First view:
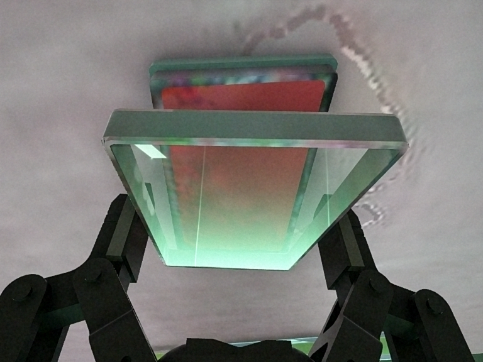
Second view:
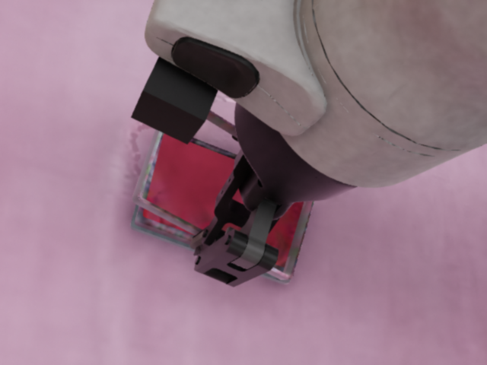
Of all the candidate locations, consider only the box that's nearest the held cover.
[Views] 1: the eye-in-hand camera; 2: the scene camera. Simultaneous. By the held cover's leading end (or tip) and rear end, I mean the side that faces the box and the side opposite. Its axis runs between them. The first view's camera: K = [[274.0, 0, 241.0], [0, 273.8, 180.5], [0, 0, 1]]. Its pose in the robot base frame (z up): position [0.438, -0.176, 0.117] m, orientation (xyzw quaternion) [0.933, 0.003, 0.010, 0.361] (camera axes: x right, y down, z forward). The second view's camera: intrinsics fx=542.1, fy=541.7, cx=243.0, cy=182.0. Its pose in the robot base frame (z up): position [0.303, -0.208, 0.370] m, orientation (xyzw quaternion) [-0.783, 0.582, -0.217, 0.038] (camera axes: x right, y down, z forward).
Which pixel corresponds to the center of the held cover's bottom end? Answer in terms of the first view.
[236, 210]
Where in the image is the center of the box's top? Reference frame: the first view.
[236, 187]
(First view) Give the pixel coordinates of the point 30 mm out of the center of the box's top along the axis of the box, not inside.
[236, 233]
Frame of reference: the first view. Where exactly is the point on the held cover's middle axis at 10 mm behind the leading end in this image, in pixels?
[235, 230]
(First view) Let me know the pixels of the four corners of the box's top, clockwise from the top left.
[140, 66], [340, 74], [288, 253], [177, 252]
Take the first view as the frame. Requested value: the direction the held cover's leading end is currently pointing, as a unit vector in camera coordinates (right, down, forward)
[0.01, -0.85, 0.53]
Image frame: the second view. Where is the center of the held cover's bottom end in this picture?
[227, 189]
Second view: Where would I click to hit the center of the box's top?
[227, 201]
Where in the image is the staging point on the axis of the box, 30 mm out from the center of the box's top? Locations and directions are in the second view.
[239, 188]
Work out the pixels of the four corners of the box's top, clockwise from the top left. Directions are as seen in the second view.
[163, 124], [316, 184], [293, 279], [127, 220]
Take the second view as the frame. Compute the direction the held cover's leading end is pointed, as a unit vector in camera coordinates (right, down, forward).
[-0.53, 0.19, 0.83]
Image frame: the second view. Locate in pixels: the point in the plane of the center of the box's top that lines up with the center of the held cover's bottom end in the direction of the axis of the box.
[219, 198]
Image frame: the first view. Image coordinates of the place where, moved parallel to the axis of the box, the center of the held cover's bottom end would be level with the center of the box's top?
[236, 178]
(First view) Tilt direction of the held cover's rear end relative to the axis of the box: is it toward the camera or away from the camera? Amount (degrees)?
away, 16°
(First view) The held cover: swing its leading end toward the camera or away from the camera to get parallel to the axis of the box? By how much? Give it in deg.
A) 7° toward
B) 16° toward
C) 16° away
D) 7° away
C
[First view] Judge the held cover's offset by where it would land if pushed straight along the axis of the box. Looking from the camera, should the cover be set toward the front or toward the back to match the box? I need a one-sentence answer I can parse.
It should be set toward the back.
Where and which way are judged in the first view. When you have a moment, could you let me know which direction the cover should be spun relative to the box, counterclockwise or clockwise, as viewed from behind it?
Counterclockwise
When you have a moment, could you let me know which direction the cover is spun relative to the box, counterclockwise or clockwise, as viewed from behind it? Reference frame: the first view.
Clockwise
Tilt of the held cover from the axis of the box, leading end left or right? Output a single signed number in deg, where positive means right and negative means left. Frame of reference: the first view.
+2
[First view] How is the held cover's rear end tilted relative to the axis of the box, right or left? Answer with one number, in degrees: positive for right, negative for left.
-2
